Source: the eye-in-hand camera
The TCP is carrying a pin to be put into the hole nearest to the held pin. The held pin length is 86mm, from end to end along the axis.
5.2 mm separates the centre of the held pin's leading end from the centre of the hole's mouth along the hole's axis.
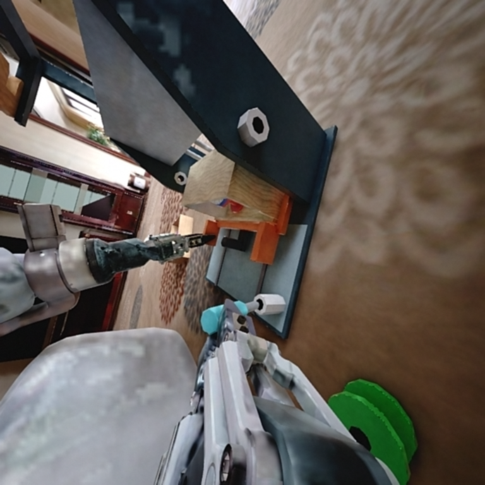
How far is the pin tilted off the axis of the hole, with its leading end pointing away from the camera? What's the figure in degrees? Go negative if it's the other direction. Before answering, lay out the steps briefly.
If it were straight, the pin would be seen about 46° from end-on
It's seen about 26° from end-on
Its rear end leans 46 - 26 = 20° towards the camera, so its leading end points away from the camera
Final answer: 20
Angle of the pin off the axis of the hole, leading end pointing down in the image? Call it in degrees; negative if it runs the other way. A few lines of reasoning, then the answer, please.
Leading end at (257, 304)
50 mm back along its center line: (234, 312)
If it were straight, that would be at (221, 305)
The difference has a component of 7.0 px down in the image
At about 1.11 px/mm, that's 7.0 / 1.11 = 6.3 mm
Its rear end leans asin(6.3 / 50) = 7° that way, so its leading end points up in the image
Final answer: -7
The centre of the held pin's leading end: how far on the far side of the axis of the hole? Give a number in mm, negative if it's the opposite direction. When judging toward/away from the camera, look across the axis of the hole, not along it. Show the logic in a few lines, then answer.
Leading end at (257, 304), hole at (259, 304)
Gap along the axis ≈ 5.2 mm
Pushed straight in, it lands at (260, 304)
Its miss has a component of 1.0 px towards the camera
Scale that way ≈ 0.58 px/mm
Offset = 1.0 / 0.58 = 1.7 mm
Final answer: -1.7
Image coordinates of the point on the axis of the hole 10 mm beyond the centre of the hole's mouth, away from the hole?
(253, 304)
